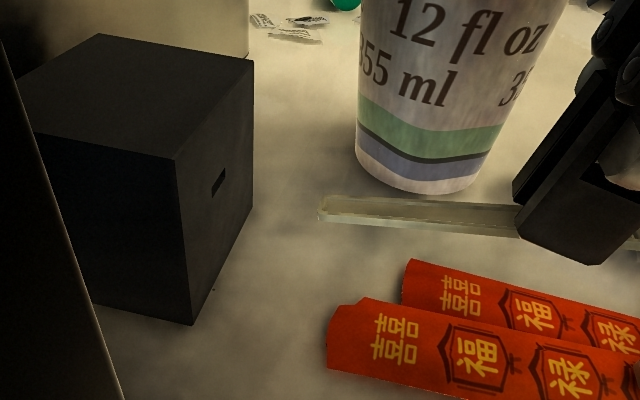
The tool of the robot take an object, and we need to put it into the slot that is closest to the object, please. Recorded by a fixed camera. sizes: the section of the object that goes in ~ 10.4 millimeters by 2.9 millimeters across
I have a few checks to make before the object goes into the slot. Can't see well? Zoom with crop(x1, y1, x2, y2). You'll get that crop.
crop(110, 0, 500, 390)
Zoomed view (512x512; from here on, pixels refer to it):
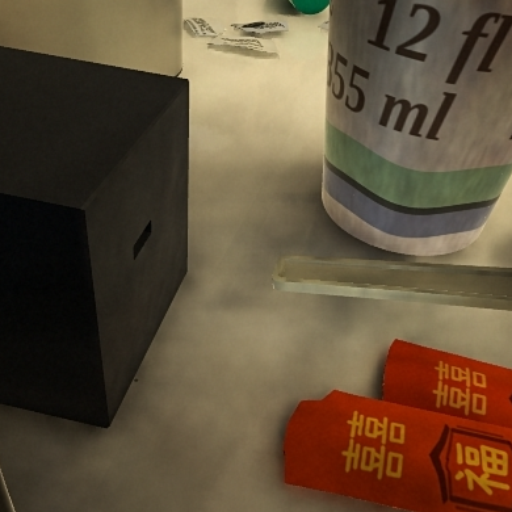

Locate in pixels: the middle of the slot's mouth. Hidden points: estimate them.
(142, 239)

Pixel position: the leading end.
(275, 272)

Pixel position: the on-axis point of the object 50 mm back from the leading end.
(511, 288)

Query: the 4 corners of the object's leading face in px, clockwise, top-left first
(279, 254), (280, 264), (271, 290), (270, 280)

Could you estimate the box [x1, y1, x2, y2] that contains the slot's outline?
[133, 218, 151, 261]

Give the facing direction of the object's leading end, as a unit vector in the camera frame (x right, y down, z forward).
[-0.97, -0.07, 0.23]

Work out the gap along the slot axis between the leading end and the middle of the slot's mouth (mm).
31.9 mm

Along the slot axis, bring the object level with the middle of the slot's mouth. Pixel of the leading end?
(140, 244)

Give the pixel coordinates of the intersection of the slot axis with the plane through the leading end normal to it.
(277, 266)

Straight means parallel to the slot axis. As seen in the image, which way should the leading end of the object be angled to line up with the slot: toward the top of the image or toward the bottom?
top

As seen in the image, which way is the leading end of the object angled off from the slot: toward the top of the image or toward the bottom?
bottom

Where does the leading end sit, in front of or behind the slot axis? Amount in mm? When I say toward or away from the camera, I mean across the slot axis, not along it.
in front, 1.2 mm

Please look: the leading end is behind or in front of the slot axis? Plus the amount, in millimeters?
in front, 1.2 mm

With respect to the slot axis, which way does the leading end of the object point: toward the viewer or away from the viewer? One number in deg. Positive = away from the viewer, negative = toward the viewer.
8

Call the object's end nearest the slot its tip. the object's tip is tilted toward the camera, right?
no

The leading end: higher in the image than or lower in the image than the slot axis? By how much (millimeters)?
lower, 1.3 mm

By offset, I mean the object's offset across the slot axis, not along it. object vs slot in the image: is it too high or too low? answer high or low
low
